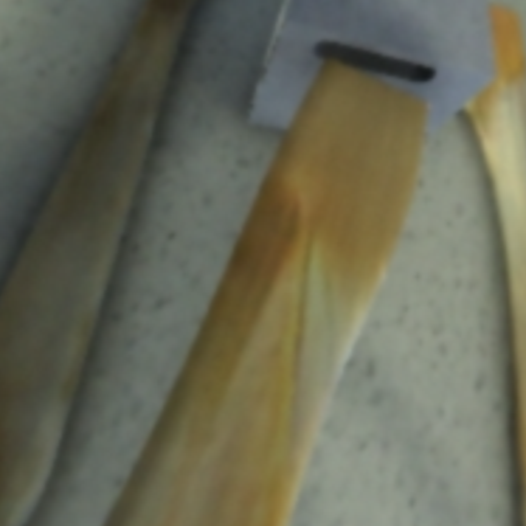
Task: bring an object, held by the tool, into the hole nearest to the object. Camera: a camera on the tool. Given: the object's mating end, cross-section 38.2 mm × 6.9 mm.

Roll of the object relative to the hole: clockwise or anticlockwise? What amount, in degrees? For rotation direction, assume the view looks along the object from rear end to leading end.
Clockwise, 1 deg
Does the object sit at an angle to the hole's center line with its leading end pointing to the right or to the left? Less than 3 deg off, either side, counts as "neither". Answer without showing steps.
Right
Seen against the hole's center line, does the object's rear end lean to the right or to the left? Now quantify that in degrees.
Left, 6 deg
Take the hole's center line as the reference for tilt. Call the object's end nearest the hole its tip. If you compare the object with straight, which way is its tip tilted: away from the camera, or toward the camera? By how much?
Away from the camera, 24 degrees
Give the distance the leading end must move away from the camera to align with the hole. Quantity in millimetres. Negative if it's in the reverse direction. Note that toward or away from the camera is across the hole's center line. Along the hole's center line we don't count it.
-3
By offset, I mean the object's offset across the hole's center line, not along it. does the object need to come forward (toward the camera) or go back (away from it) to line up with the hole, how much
forward, 3 mm
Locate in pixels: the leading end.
x=377, y=83
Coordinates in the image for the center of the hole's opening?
x=376, y=63
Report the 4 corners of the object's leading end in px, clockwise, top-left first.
x=328, y=53, x=431, y=101, x=424, y=112, x=322, y=65
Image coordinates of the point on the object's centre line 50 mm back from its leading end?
x=339, y=214
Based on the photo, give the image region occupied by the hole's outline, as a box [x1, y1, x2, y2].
[313, 41, 435, 82]
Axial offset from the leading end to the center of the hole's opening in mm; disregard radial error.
6 mm
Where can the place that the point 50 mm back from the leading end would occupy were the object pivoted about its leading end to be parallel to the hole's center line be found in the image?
x=359, y=257
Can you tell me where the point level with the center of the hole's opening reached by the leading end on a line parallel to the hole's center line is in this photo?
x=379, y=68
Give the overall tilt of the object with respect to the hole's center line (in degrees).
25 deg
